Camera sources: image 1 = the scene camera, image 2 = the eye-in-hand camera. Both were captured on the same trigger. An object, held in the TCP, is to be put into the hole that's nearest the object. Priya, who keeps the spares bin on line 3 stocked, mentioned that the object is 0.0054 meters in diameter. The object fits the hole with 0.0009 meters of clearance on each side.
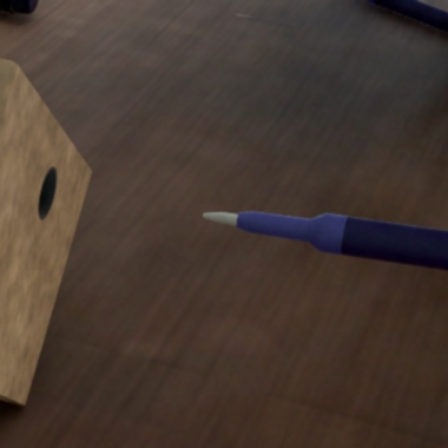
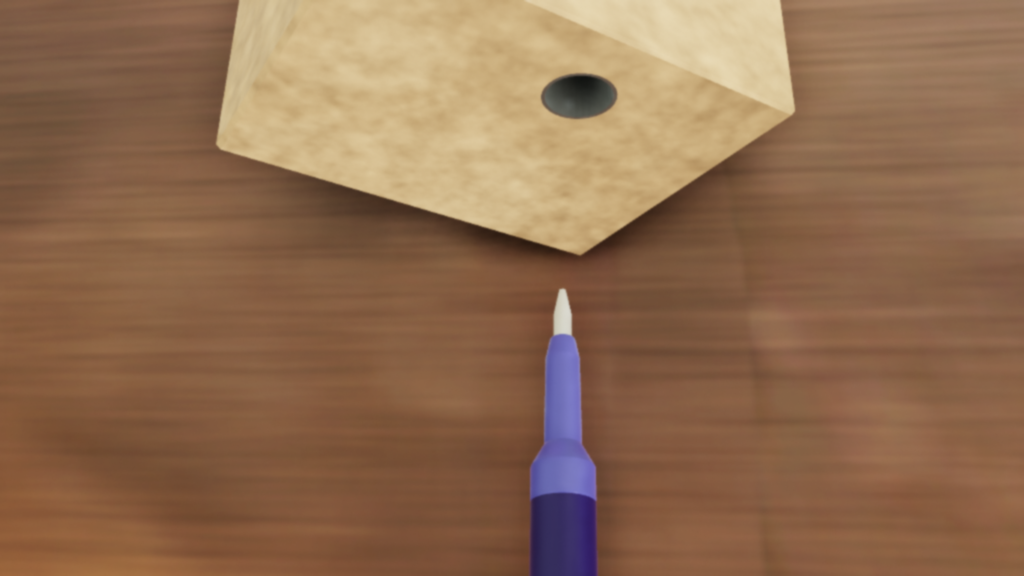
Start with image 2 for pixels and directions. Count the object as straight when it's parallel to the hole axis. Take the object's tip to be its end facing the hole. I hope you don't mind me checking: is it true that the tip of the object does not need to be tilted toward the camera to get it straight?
No
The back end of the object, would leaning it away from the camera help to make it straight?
Yes
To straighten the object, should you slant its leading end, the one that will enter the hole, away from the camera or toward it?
toward
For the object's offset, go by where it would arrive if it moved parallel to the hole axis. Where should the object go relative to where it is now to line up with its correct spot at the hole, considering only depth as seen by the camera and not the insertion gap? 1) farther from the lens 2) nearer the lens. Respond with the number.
1
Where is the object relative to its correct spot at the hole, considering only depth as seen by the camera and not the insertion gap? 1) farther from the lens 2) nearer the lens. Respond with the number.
2
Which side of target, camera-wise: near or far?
Near.
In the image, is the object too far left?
Yes
